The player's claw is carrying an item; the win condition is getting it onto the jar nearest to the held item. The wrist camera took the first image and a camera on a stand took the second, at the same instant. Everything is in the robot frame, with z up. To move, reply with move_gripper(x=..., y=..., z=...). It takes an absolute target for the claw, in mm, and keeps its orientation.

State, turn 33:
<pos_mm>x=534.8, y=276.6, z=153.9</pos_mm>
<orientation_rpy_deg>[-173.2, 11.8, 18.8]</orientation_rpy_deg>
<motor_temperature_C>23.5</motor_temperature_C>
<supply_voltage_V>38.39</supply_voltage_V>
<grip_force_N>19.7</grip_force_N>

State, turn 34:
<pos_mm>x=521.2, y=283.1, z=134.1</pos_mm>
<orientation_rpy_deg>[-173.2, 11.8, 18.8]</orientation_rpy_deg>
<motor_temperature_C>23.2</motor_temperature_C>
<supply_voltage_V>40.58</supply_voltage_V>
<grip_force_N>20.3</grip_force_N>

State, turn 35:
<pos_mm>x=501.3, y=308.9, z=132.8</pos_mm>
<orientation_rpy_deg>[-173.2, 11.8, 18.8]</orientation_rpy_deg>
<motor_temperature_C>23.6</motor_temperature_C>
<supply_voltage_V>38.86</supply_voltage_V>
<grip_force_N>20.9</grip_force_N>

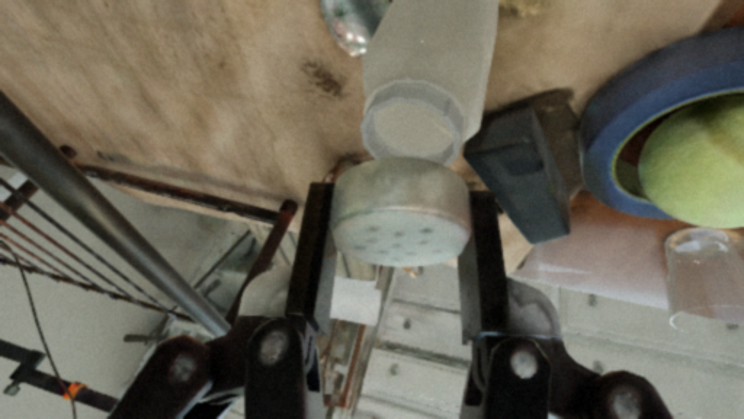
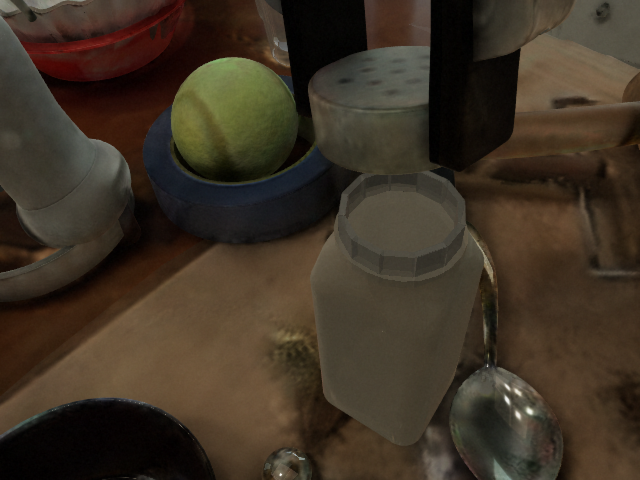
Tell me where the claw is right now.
x=501.3, y=308.9, z=132.8
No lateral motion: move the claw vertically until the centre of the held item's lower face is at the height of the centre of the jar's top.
move_gripper(x=501.3, y=308.9, z=108.1)
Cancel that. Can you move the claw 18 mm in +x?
move_gripper(x=519.3, y=308.9, z=132.8)
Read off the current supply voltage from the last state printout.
38.86 V
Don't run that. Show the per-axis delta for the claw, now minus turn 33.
x=-33.5, y=32.3, z=-21.1
